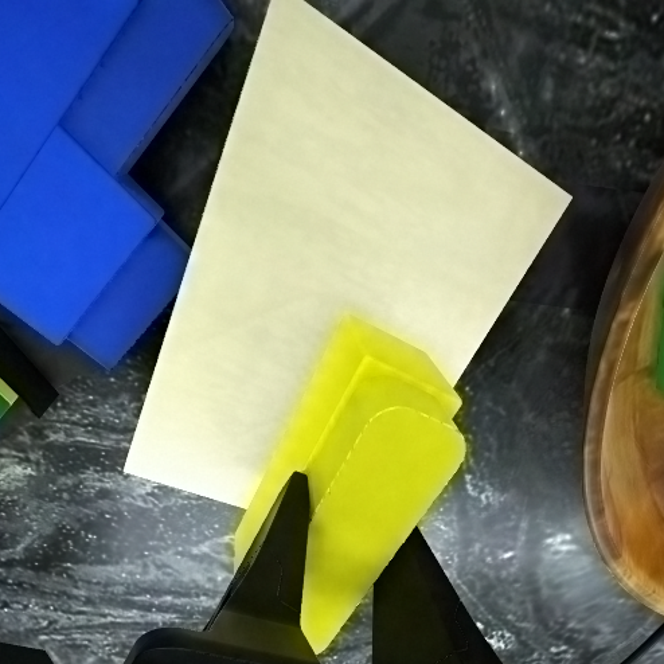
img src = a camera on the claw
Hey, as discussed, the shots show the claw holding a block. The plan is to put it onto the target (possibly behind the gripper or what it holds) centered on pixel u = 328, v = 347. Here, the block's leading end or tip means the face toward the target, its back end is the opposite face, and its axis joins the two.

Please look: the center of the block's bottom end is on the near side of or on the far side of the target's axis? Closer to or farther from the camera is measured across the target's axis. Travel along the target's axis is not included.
far side
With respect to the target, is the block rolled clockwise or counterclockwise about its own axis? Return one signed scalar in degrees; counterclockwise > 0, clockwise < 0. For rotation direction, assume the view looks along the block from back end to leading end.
0
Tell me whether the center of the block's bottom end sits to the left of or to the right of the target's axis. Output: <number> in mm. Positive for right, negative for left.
-16.0
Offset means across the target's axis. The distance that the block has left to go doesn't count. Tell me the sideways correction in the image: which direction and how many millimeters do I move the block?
Right, 16.0 mm
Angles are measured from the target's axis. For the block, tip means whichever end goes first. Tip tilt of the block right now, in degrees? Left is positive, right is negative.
-3°
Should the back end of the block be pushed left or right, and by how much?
Right, 3°
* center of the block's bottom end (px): (322, 452)
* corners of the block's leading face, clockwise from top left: (345, 311), (428, 353), (305, 555), (234, 533)
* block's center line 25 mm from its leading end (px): (329, 490)
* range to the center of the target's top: 20.3 cm
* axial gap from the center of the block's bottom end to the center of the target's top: 25.5 mm
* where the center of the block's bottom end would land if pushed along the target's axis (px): (313, 421)
